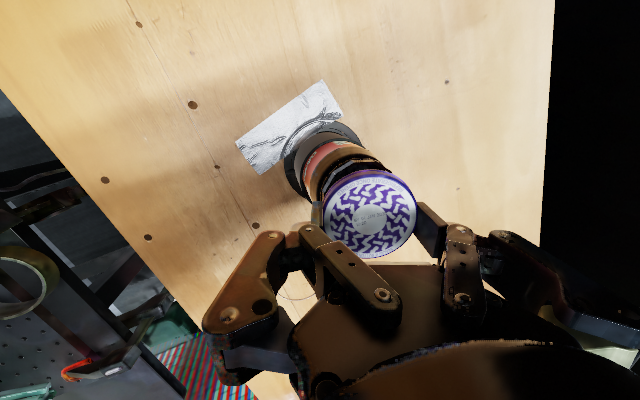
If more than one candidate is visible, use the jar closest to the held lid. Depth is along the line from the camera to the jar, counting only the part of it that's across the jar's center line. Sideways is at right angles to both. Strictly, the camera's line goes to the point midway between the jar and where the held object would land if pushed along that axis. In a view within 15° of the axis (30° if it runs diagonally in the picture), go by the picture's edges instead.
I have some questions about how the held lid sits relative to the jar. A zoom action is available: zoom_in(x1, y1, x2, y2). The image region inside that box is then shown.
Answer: zoom_in(250, 100, 430, 280)
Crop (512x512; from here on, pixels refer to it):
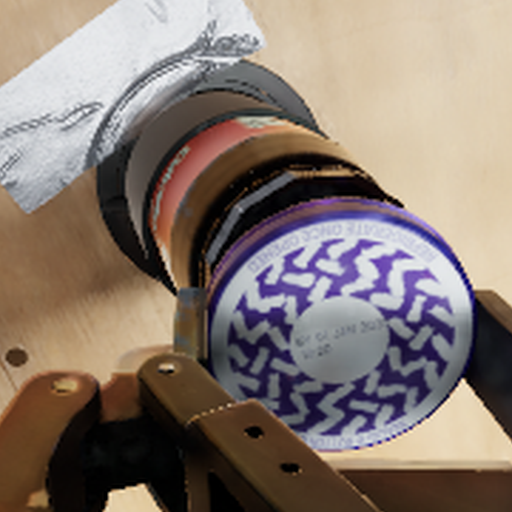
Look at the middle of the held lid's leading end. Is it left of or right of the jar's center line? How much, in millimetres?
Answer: left, 4 mm
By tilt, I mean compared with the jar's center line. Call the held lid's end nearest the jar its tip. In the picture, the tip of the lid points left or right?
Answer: right
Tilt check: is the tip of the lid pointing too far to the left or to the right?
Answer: right
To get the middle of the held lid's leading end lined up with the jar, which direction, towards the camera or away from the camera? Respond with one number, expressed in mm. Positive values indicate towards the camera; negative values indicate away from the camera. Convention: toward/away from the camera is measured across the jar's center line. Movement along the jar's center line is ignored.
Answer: +4
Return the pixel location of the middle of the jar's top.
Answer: (319, 285)
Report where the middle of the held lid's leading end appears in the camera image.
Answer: (333, 325)
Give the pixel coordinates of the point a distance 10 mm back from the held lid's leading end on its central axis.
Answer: (340, 345)
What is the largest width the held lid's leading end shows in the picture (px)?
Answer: 272 px
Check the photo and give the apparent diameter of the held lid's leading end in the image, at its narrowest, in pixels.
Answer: 234 px
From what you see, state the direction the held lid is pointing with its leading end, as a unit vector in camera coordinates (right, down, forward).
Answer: [0.01, -0.42, 0.91]
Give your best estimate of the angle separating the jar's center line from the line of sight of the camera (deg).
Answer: 30 degrees
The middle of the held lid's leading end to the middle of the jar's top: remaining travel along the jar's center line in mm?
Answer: 13 mm
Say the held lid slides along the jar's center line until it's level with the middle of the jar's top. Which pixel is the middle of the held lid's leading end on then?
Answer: (315, 305)
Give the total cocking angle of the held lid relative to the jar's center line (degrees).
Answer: 12 degrees
